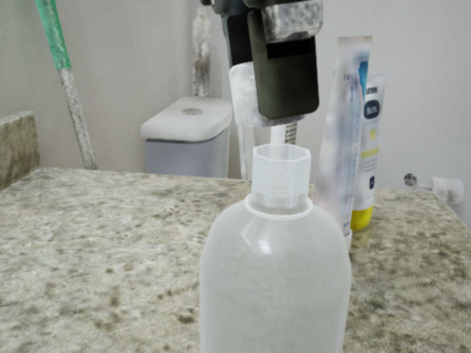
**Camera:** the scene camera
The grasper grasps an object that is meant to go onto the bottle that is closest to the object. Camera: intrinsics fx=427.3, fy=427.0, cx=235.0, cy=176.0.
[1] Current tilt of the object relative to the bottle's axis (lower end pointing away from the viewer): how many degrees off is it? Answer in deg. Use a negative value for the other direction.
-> -0.6
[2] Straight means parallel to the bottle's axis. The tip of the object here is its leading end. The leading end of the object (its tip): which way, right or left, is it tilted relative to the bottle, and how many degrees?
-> Right, 9.3°
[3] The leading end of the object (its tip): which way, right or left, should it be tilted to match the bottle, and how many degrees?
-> Left, 9.3°
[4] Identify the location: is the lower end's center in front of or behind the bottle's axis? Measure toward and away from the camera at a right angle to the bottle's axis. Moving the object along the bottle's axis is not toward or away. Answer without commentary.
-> behind
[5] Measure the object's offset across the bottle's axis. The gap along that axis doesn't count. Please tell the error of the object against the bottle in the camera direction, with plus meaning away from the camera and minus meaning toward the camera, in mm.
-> +11.5 mm
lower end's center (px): [270, 118]
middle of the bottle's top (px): [281, 151]
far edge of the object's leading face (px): [271, 111]
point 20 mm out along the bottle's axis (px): [285, 99]
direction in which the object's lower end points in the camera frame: [0.13, 0.94, 0.32]
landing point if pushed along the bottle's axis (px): [269, 142]
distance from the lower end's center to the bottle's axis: 12.5 mm
